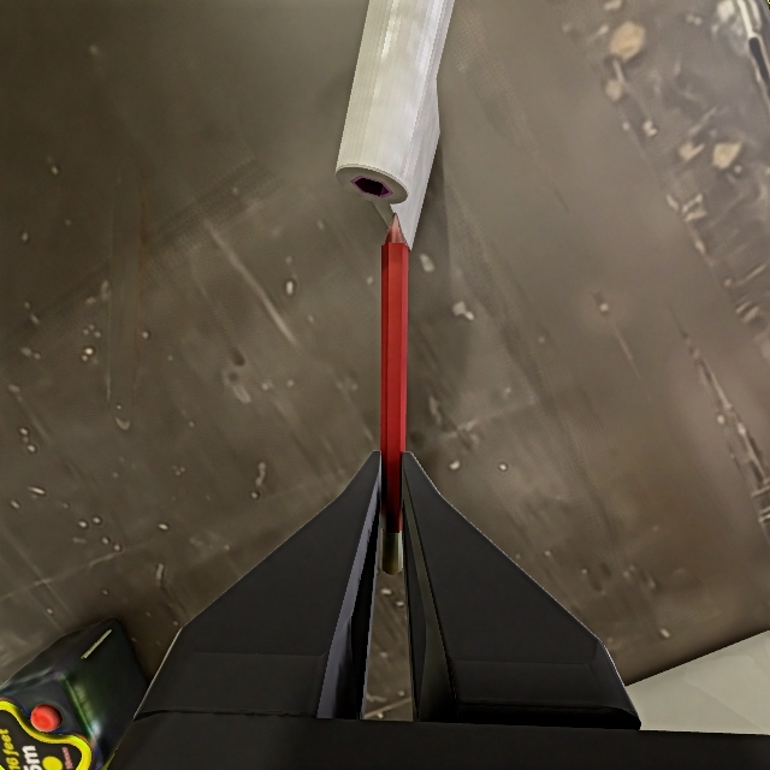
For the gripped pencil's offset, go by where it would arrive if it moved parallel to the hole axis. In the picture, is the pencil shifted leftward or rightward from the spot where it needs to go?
It's shifted rightward.
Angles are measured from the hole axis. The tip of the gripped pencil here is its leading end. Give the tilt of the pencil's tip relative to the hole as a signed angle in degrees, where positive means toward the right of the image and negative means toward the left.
-13°
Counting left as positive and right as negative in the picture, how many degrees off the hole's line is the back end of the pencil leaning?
-13°
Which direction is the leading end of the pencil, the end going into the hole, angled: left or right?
left
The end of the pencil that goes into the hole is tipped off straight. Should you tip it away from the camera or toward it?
toward
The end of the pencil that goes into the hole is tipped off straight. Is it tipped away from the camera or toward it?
away
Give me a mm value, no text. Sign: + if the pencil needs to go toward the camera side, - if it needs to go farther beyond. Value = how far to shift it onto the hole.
6
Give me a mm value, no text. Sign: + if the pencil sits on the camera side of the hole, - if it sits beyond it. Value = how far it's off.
-6
